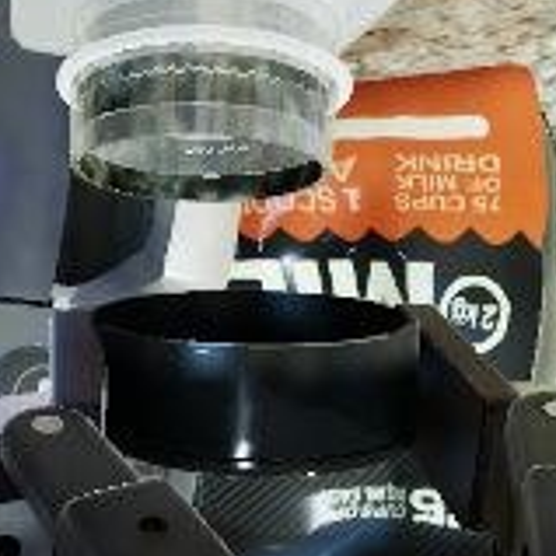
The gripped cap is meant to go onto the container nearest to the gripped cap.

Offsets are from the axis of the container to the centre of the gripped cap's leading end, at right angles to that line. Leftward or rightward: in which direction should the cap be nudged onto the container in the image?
Leftward

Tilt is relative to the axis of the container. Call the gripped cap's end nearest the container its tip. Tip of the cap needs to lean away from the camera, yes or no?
Yes

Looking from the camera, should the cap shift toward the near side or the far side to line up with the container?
Far side

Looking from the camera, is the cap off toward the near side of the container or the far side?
Near side
